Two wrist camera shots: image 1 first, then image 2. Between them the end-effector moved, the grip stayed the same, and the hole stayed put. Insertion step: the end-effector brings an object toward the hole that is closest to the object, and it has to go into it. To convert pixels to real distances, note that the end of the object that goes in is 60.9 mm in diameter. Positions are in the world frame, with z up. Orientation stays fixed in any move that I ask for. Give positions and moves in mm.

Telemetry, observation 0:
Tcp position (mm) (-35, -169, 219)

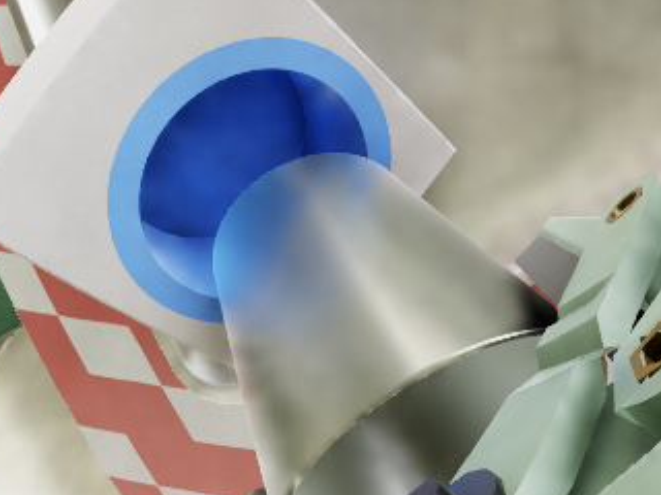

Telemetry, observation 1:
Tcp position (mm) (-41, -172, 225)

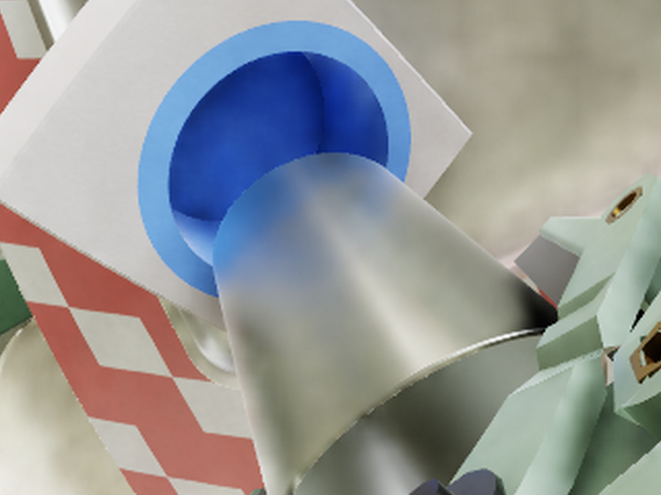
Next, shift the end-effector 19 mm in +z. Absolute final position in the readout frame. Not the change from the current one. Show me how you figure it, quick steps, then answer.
Now at (-41, -172, 225)
Move by (0, 0, 19)
x: -41 + 0 = -41
y: -172 + 0 = -172
z: 225 + 19 = 244
Final answer: (-41, -172, 244)

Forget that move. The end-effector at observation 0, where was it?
(-35, -169, 219)
